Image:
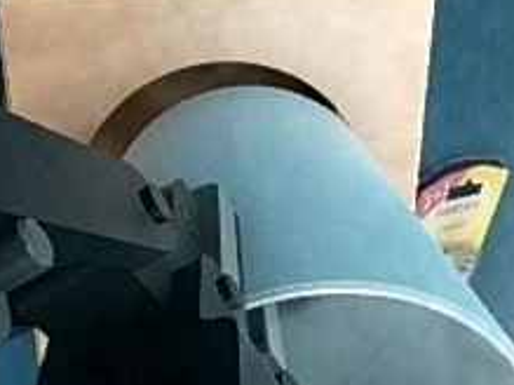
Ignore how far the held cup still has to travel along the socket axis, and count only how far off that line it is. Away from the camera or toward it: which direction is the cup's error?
Away from the camera.

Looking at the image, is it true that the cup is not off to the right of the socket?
No
